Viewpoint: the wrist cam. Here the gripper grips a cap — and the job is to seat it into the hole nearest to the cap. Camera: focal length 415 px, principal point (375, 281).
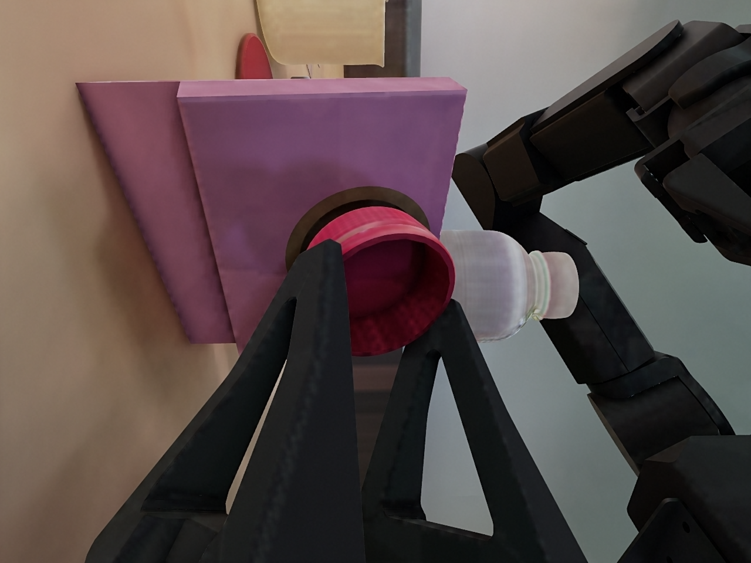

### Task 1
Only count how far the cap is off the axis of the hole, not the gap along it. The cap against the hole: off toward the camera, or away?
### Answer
toward the camera
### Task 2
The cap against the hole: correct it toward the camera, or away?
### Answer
away
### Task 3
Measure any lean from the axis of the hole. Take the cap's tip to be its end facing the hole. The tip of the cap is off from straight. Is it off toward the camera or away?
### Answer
away
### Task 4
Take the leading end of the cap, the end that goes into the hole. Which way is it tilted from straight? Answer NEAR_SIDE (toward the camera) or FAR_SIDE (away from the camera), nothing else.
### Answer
FAR_SIDE
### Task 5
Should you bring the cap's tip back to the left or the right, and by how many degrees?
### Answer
The right, 4.5°
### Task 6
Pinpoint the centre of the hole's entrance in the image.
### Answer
(360, 254)
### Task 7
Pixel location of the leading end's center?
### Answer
(364, 264)
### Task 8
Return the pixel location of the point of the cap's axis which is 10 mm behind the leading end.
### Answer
(376, 284)
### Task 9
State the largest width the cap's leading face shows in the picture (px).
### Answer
133
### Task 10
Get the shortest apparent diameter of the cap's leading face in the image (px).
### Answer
103
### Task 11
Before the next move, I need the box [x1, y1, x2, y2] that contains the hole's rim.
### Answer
[299, 199, 418, 299]
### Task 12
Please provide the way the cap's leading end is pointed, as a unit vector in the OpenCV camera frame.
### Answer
[-0.33, -0.58, 0.75]
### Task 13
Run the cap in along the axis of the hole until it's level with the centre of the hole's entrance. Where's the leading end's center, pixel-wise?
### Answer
(351, 231)
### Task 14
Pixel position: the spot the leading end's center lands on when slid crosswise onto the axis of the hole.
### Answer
(374, 287)
